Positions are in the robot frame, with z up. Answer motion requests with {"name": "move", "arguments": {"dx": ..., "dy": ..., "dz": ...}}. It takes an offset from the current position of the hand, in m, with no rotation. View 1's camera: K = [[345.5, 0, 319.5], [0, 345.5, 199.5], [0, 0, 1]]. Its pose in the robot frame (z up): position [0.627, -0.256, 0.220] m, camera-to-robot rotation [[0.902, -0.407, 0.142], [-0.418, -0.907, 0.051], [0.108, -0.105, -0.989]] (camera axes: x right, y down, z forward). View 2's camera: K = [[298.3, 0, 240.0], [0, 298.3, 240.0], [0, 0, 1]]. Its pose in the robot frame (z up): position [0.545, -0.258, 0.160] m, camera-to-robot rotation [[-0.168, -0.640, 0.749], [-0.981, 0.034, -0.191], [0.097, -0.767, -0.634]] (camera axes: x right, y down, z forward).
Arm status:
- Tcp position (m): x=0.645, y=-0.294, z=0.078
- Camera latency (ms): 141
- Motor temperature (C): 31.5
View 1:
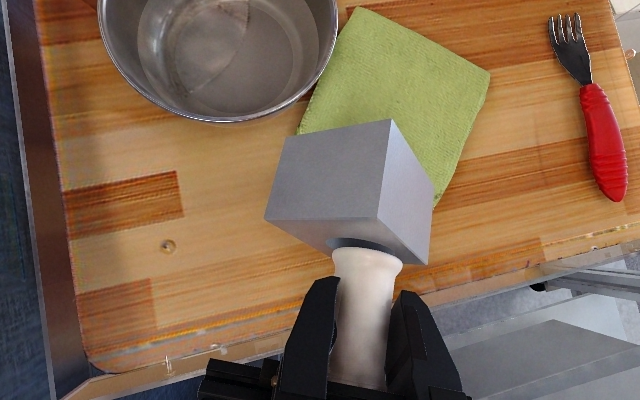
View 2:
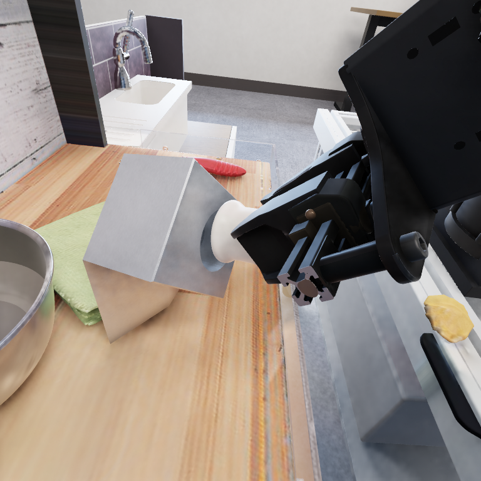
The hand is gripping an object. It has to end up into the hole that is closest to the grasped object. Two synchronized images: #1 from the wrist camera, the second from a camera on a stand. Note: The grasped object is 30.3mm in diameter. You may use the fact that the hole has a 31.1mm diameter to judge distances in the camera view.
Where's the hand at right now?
x=0.645, y=-0.294, z=0.078

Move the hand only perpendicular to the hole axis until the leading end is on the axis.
{"name": "move", "arguments": {"dx": -0.003, "dy": 0.001, "dz": -0.004}}
